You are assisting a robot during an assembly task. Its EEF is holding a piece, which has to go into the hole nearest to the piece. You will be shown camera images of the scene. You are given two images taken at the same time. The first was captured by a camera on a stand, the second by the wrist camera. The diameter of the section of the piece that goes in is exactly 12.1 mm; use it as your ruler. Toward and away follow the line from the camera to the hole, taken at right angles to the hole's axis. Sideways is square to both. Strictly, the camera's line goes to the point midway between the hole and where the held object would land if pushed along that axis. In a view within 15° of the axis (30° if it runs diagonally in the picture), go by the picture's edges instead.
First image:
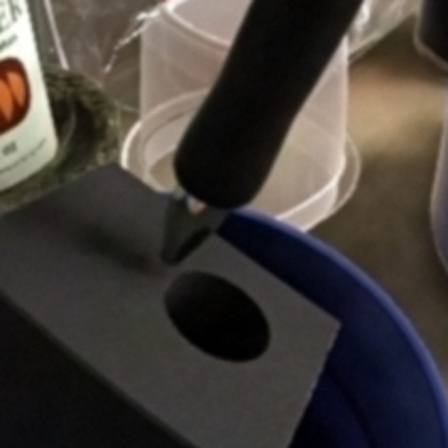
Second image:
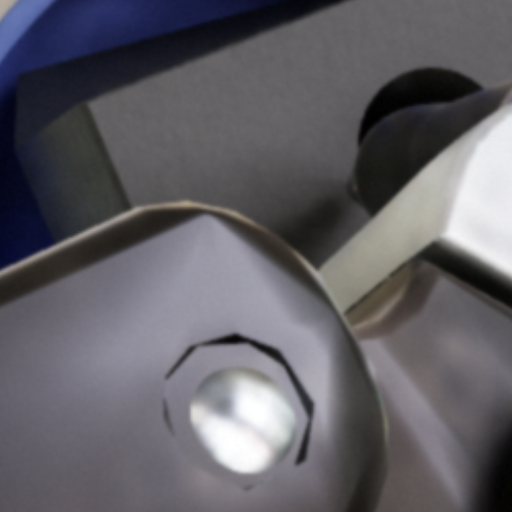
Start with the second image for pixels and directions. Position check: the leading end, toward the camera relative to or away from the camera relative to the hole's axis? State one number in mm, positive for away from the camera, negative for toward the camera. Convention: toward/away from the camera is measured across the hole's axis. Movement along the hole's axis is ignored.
-10.2
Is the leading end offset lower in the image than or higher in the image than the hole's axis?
lower
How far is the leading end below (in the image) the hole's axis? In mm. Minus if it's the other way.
1.2
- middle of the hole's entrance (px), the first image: (218, 314)
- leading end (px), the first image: (168, 260)
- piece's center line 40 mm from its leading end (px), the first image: (304, 5)
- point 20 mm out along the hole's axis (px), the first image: (291, 210)
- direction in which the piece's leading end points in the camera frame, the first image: [-0.38, 0.80, 0.46]
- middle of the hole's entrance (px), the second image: (436, 150)
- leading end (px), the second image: (359, 186)
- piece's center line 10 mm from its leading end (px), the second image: (394, 179)
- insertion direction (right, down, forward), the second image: [-0.40, 0.14, 0.90]
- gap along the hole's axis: 2.6 mm
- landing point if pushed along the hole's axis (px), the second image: (350, 189)
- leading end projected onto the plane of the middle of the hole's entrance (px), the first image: (161, 272)
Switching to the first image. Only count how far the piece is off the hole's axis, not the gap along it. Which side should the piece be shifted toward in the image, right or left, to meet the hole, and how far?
Right, 10.2 mm
